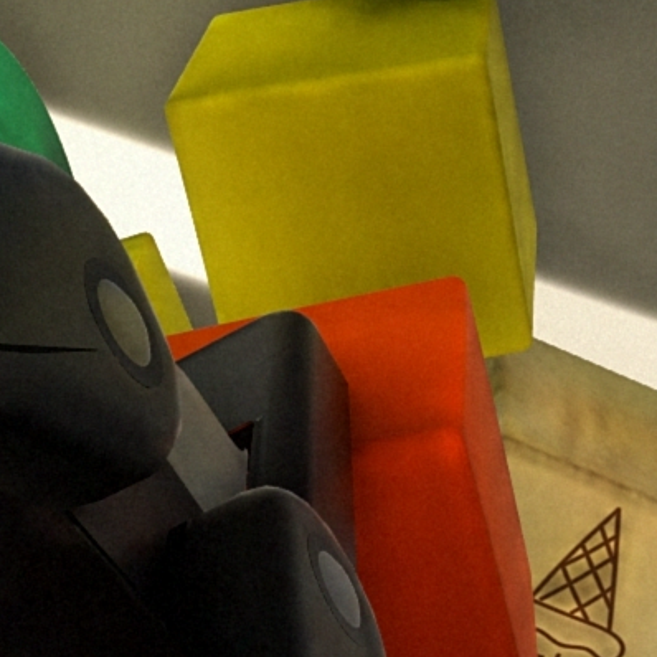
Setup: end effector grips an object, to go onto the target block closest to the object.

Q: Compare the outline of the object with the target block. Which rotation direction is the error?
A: Counterclockwise

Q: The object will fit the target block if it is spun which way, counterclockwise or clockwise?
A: clockwise

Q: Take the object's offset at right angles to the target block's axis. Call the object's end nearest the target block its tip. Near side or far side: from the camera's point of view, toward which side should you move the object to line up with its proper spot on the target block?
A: Near side

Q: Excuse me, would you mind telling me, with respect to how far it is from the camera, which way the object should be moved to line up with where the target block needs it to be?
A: Nearer the camera
